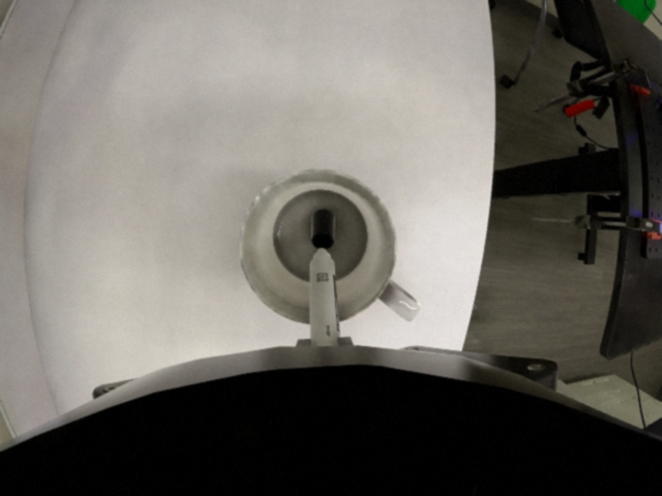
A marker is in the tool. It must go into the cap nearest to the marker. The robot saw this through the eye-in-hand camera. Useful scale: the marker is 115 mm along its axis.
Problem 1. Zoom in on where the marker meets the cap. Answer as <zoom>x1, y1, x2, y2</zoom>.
<zoom>260, 190, 370, 300</zoom>
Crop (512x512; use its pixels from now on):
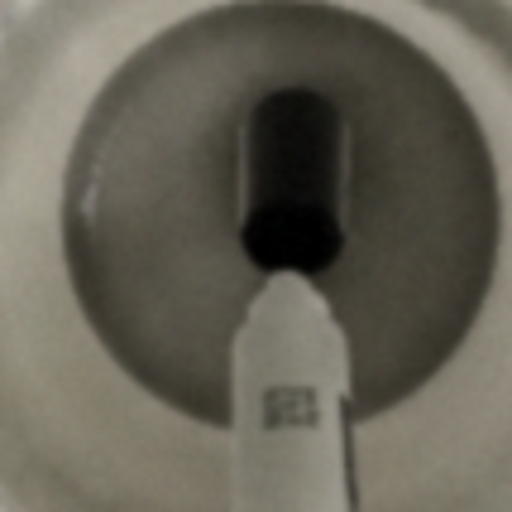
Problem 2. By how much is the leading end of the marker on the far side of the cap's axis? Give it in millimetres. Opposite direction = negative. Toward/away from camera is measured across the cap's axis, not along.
-0.3
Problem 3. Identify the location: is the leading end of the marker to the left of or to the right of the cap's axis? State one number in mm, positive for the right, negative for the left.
-0.1
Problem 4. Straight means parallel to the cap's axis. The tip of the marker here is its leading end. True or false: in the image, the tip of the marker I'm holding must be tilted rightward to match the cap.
True
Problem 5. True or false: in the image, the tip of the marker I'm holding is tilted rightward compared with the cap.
False
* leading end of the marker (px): [290, 263]
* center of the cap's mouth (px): [291, 239]
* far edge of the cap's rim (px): [290, 272]
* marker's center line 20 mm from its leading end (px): [293, 350]
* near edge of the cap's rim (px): [293, 205]
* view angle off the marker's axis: 39°
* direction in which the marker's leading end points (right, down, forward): [-0.05, -0.64, 0.77]
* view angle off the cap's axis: 37°
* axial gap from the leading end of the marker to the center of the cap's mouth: 6.4 mm
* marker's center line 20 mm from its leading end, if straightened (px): [285, 347]
